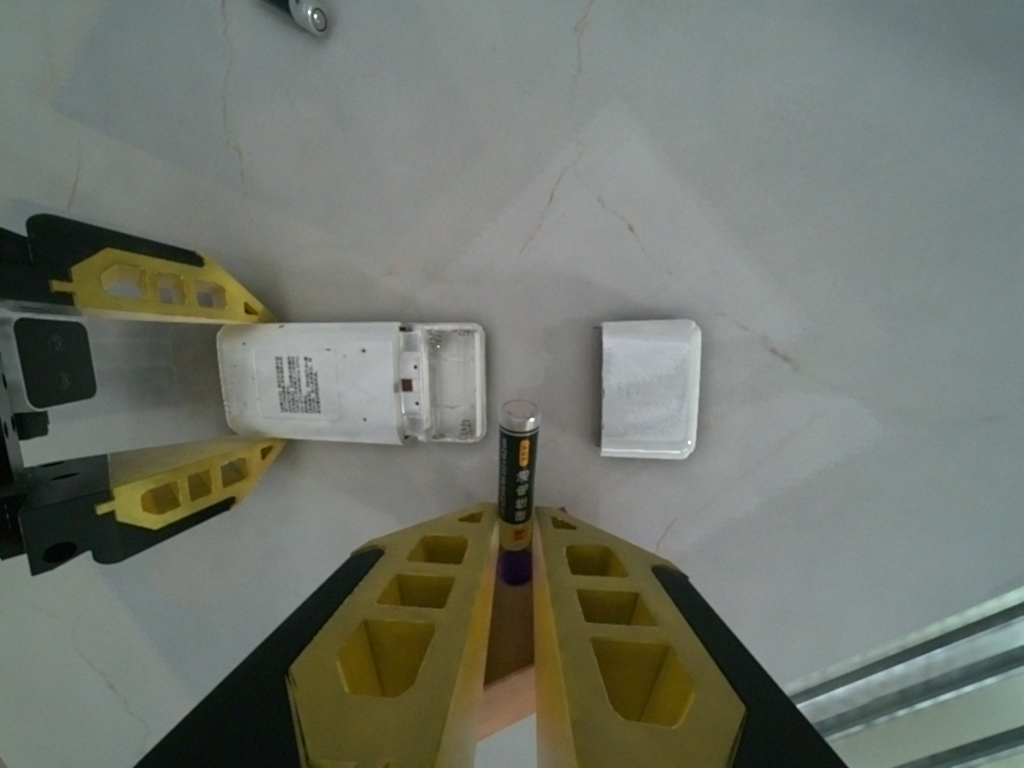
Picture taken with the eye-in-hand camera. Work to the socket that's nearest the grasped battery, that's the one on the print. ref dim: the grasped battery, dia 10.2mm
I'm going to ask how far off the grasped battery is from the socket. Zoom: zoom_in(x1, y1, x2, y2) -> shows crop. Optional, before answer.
zoom_in(390, 450, 630, 690)
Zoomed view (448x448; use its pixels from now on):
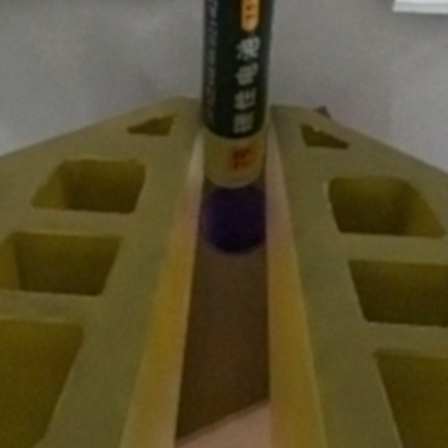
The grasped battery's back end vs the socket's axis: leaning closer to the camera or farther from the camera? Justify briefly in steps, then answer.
If it were straight, the grasped battery would be seen about 35° from end-on
It's seen about 39° from end-on
Its back end leans 39 - 35 = 4° farther from the camera, so its leading end points closer to the camera
Answer: Farther
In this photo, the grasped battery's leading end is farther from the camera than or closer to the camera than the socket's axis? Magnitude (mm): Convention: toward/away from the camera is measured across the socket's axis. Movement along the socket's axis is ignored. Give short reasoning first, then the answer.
Leading end at (231, 166), socket at (236, 216)
Gap along the axis ≈ 16.3 mm
Pushed straight in, it lands at (238, 226)
Its miss has a component of 10.1 px closer to the camera
Scale that way ≈ 5.7 px/mm
Offset = 10.1 / 5.7 = 1.8 mm
Answer: Closer, 1.8 mm
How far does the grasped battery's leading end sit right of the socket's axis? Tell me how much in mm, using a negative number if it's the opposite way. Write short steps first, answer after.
Leading end at (231, 166), socket at (236, 216)
Gap along the axis ≈ 16.3 mm
Pushed straight in, it lands at (238, 226)
Its miss has a component of 1.2 px right
Scale that way ≈ 5.71 px/mm
Offset = 1.2 / 5.71 = 0.2 mm
Answer: +0.2
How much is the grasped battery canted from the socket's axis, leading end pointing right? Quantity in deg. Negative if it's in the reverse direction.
-7
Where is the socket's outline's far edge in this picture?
(232, 184)
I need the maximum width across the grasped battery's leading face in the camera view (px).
62 px
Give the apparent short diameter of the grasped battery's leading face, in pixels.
53 px
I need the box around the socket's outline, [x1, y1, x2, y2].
[201, 184, 270, 252]
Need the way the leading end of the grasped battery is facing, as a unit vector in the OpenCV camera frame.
[-0.03, 0.92, 0.40]
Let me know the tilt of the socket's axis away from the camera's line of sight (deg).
31°
